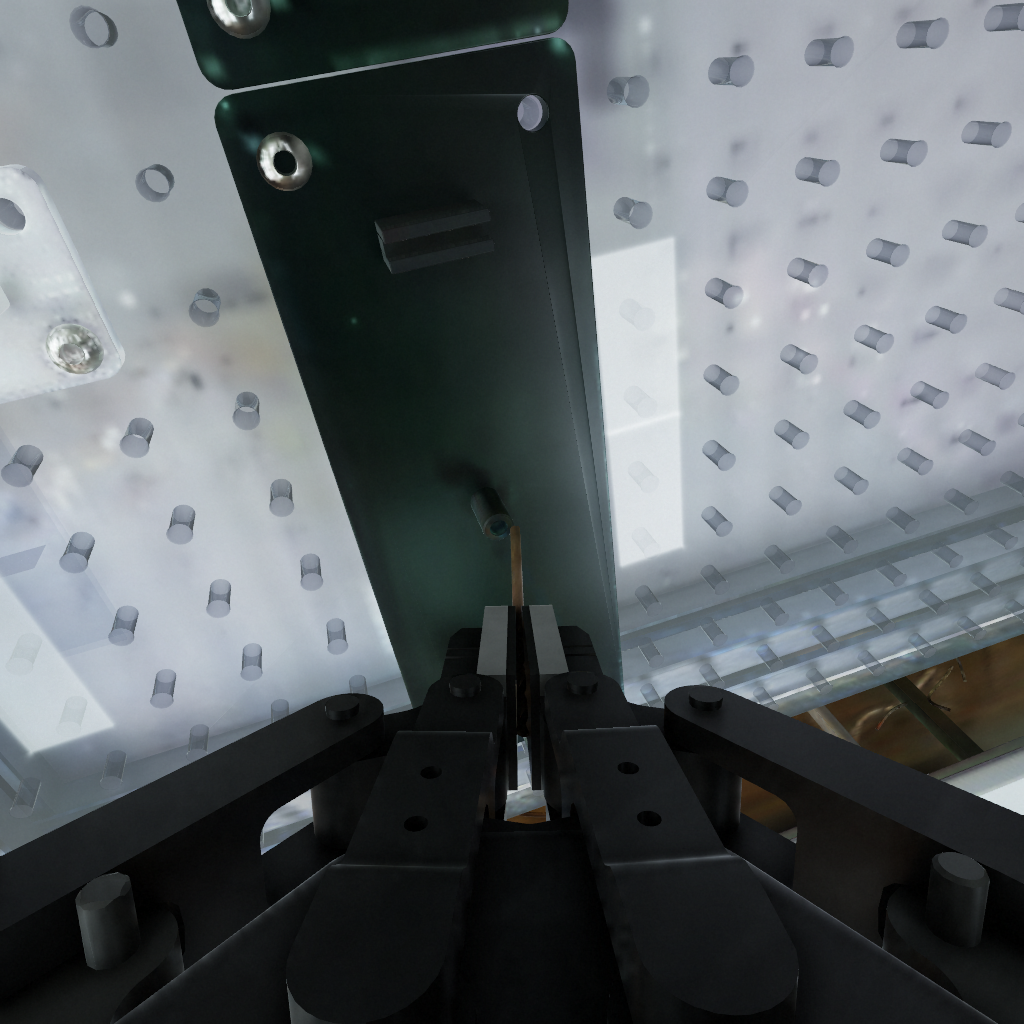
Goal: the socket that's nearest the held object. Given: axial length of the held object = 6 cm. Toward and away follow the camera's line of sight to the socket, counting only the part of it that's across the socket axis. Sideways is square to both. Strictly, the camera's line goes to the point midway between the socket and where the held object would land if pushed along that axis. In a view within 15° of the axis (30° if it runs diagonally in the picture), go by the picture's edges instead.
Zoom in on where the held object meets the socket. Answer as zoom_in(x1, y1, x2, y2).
zoom_in(480, 470, 610, 600)
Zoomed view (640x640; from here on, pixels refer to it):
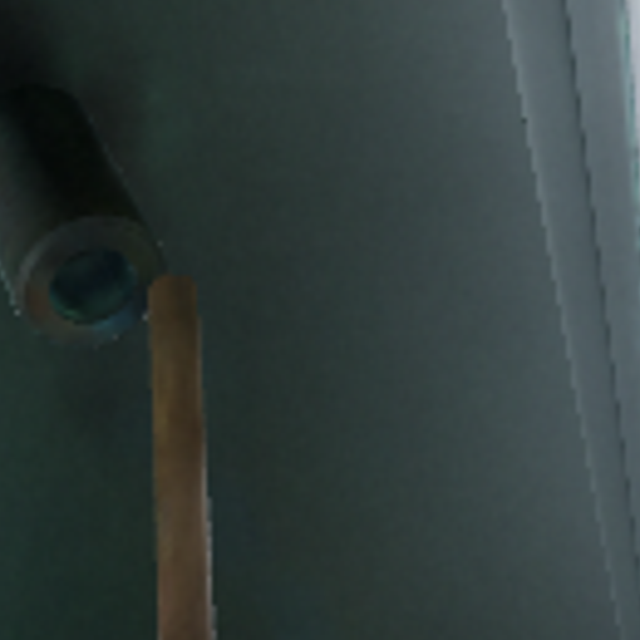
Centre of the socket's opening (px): (92, 286)
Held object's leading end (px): (173, 289)
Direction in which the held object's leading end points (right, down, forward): [-0.02, -0.62, 0.78]
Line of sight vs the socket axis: 36.5°
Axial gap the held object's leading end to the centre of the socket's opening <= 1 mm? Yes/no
Yes
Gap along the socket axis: 1 mm
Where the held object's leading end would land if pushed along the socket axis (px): (169, 281)
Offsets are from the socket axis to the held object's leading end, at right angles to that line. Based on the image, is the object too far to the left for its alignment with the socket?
No
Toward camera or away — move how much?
2 mm toward the camera.
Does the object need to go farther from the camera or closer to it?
Closer to the camera, by 2 mm.
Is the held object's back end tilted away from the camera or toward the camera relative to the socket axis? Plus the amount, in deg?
0.0°
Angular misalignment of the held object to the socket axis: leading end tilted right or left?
Right
